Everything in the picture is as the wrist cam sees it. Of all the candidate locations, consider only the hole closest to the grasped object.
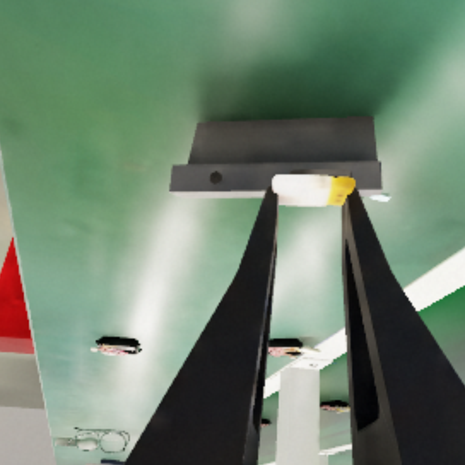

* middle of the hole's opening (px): (320, 176)
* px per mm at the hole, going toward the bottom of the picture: 2.5
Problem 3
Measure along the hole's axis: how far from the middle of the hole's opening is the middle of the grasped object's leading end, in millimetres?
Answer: Unclear when looking along the axis: probably 18 to 37 mm. A look from the side would settle it.
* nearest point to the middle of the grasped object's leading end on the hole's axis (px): (314, 158)
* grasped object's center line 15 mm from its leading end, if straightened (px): (306, 194)
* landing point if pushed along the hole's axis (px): (317, 212)
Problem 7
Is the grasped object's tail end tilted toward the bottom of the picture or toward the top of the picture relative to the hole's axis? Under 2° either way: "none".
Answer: up
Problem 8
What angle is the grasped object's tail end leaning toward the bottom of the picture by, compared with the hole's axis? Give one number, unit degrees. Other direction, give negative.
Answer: -9
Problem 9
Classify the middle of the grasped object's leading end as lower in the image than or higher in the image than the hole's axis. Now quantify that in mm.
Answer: 14 mm lower
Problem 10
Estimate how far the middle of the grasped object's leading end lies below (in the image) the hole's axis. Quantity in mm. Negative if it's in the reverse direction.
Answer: 14
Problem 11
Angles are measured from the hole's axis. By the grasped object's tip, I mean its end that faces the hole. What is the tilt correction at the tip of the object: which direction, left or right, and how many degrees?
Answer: Right, 8°
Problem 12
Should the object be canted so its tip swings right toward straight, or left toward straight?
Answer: Right
